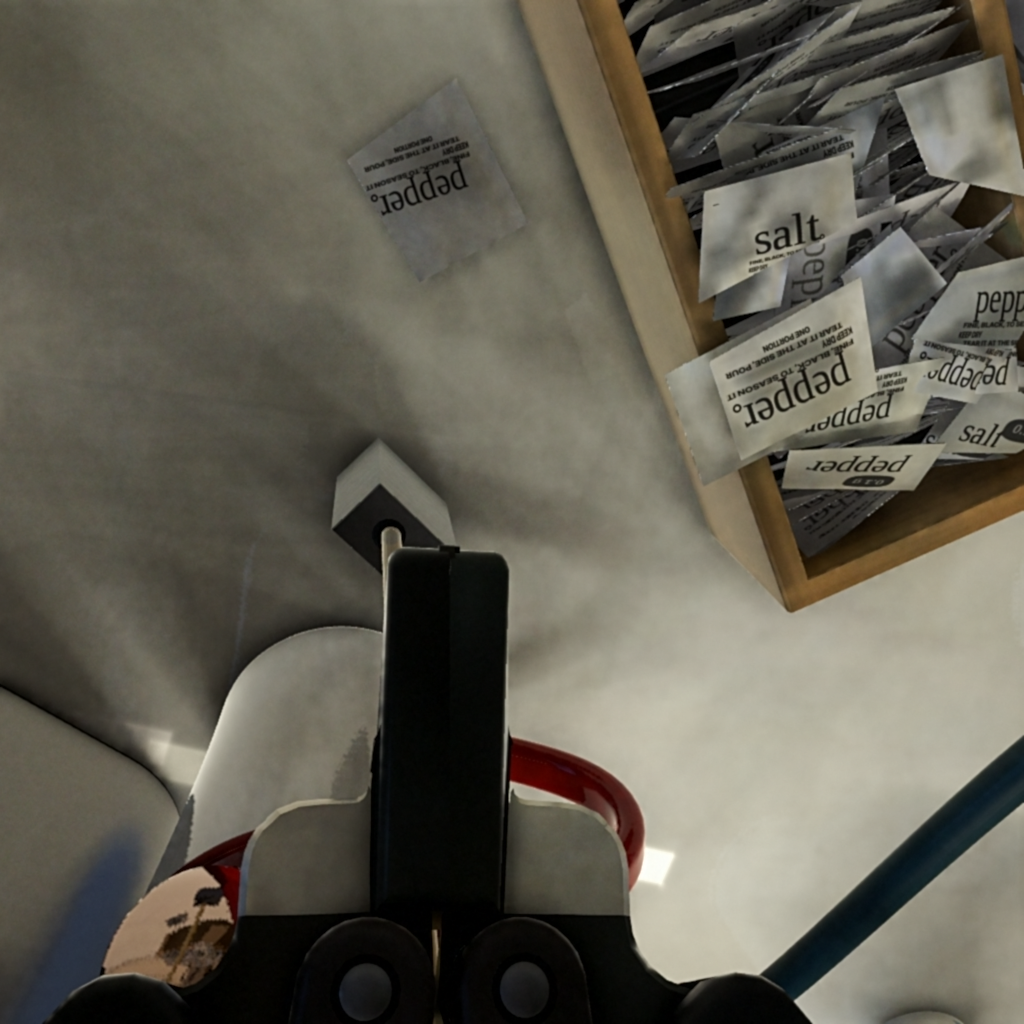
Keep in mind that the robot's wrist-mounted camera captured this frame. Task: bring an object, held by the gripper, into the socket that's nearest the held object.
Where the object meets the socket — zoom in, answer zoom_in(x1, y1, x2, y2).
zoom_in(340, 480, 440, 580)
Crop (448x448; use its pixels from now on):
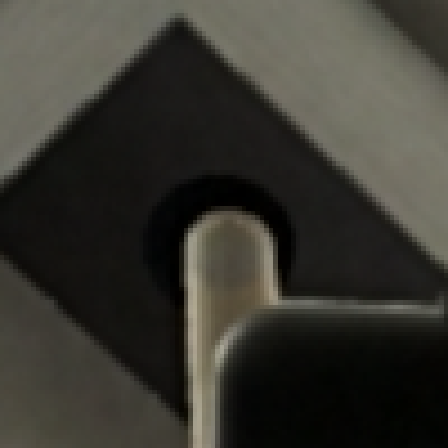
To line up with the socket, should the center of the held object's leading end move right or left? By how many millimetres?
left, 0.6 mm
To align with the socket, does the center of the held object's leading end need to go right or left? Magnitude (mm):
left, 0.6 mm
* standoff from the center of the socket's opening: 5.1 mm
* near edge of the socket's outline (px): (214, 173)
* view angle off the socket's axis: 20 deg
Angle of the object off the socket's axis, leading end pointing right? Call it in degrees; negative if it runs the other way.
0
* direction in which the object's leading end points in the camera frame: [-0.14, -0.33, 0.94]
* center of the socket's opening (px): (218, 246)
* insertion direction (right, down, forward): [-0.14, -0.32, 0.94]
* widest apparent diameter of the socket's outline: 154 px
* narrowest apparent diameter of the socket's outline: 141 px
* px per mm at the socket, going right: 17.6
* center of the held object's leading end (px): (228, 244)
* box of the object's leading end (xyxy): [186, 205, 271, 284]
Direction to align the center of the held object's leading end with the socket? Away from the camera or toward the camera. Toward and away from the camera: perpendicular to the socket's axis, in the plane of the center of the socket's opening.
away
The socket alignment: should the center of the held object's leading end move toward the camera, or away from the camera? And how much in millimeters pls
away, 1.9 mm
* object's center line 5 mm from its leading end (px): (230, 276)
